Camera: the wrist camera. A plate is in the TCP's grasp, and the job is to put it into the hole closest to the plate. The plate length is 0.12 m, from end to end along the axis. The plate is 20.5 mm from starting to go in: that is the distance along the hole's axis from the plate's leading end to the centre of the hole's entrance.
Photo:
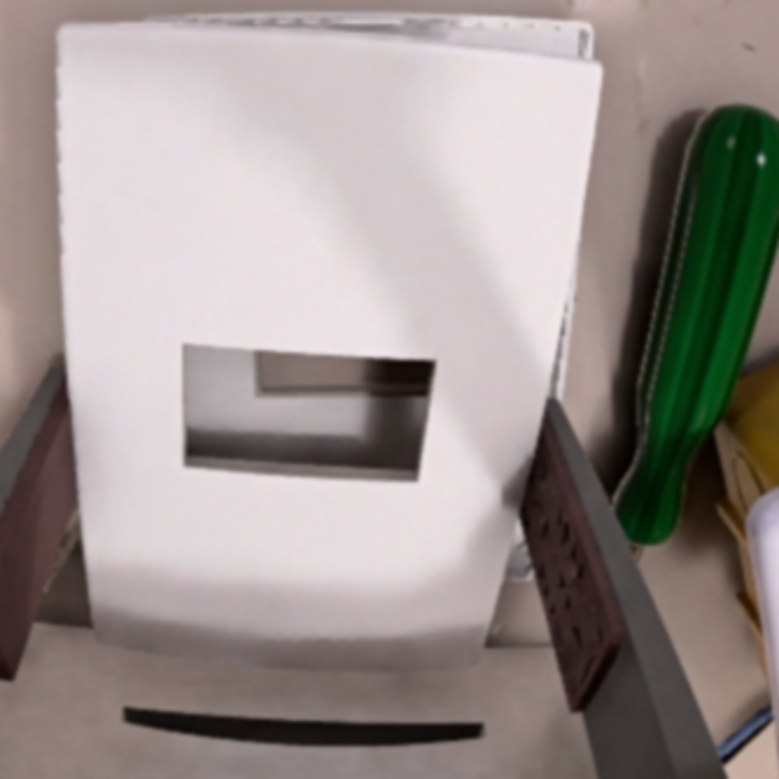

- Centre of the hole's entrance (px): (303, 733)
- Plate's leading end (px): (286, 660)
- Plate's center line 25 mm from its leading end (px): (293, 570)
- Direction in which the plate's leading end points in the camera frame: [-0.06, 0.91, 0.41]
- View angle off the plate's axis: 43°
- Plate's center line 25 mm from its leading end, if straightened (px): (290, 566)
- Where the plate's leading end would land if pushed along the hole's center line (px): (283, 724)
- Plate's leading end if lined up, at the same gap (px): (308, 669)

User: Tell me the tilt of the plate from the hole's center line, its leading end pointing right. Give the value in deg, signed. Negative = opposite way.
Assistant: -1

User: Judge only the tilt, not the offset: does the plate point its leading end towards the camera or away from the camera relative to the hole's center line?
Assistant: Away

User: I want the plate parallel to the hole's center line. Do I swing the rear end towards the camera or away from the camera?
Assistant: Away

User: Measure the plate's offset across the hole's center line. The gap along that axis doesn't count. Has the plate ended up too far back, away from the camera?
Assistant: Yes

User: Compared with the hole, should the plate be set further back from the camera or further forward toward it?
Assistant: Further forward
